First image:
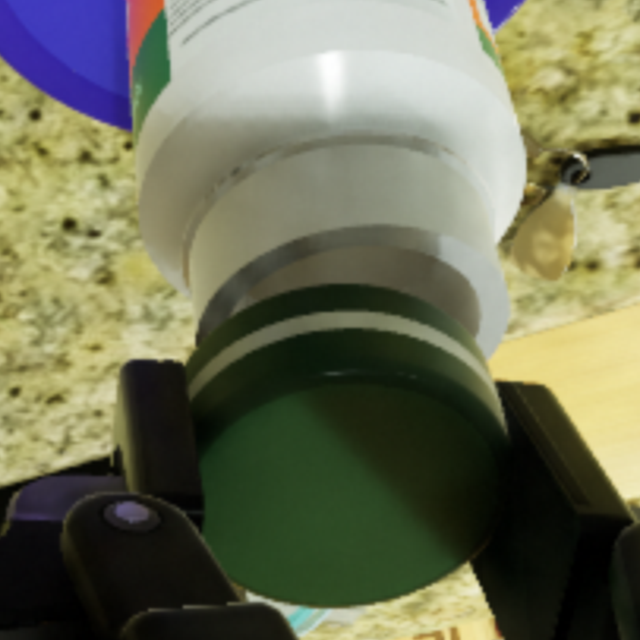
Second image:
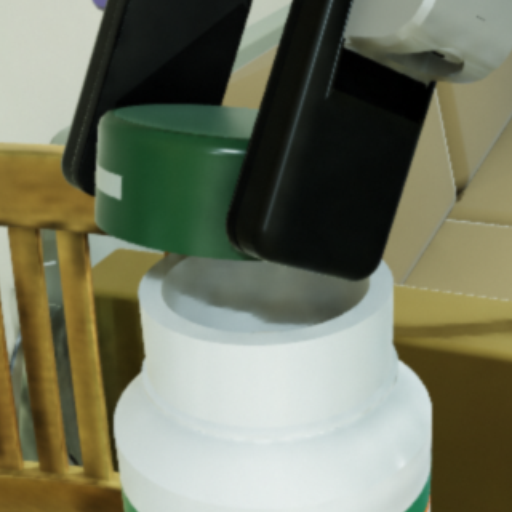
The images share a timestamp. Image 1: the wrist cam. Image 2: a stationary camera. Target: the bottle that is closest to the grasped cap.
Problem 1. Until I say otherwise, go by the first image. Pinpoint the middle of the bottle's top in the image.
(350, 334)

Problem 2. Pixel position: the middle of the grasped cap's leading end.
(329, 414)

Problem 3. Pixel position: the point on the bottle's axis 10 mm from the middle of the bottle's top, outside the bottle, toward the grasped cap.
(361, 399)

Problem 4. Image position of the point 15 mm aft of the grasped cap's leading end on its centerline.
(341, 501)

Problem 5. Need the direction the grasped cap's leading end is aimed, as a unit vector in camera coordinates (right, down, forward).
[0.05, -0.66, 0.75]

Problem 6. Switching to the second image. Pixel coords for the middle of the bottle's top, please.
(264, 281)

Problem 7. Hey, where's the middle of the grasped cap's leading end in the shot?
(228, 225)

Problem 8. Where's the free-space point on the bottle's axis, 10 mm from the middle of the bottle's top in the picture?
(261, 219)

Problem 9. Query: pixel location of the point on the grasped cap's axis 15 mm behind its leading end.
(236, 121)

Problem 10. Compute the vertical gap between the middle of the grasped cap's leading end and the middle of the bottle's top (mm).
9.3 mm

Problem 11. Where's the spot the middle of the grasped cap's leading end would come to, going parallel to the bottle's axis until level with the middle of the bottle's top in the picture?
(232, 283)

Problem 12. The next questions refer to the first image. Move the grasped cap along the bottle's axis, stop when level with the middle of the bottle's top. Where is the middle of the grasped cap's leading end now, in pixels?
(320, 354)

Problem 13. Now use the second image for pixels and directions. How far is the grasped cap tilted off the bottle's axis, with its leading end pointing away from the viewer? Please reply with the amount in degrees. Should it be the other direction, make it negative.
-10

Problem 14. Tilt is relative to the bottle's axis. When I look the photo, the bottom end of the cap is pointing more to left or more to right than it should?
left

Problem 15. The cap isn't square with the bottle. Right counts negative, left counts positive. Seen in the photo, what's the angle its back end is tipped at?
-8°

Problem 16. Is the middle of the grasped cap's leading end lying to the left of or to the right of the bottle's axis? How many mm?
left, 4.9 mm

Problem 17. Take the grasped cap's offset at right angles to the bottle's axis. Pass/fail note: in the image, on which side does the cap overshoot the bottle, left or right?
Left
